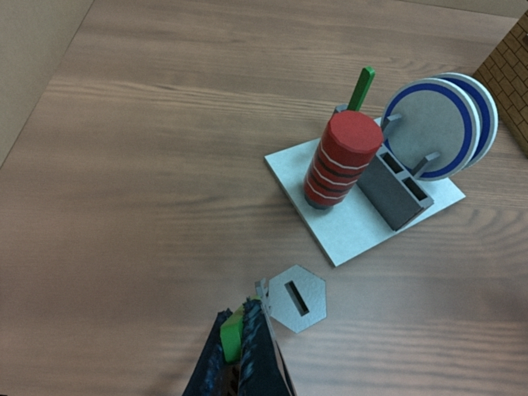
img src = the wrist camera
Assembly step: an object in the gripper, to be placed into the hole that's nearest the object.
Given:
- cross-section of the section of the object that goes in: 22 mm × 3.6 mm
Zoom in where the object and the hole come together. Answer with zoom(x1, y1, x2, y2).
zoom(220, 230, 340, 350)
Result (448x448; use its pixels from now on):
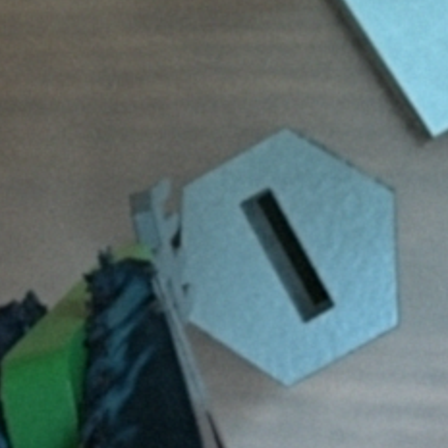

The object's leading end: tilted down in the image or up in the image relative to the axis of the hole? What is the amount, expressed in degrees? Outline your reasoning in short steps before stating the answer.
Leading end at (173, 235)
50 mm back along its center line: (140, 286)
If it were straight, that would be at (103, 258)
The difference has a component of 27.4 px down in the image
At about 7.57 px/mm, that's 27.4 / 7.57 = 3.6 mm
Its rear end leans asin(3.6 / 50) = 4° that way, so its leading end points up in the image
Final answer: Up, 4°

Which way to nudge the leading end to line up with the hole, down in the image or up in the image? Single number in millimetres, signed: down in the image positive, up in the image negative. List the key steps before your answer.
Leading end at (173, 235), hole at (286, 254)
Gap along the axis ≈ 20.2 mm
Pushed straight in, it lands at (193, 229)
Its miss has a component of 23.6 px up in the image
Scale that way ≈ 5.27 px/mm
Offset = 23.6 / 5.27 = 4.5 mm
Final answer: 4.5

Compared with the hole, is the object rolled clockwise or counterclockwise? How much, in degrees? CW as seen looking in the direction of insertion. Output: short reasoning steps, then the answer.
Across its leading end, its midline runs from (160, 180) to (188, 291)
Matched to the hole, that would run from (146, 185) to (201, 286)
So it's rolled about 15° clockwise
Final answer: Clockwise, 15°

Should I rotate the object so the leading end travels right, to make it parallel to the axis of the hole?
Yes

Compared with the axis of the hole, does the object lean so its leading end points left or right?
Left

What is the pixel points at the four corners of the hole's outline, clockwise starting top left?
(238, 203), (269, 185), (336, 306), (304, 324)

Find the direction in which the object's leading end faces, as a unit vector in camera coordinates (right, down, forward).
[0.10, 0.18, 0.98]
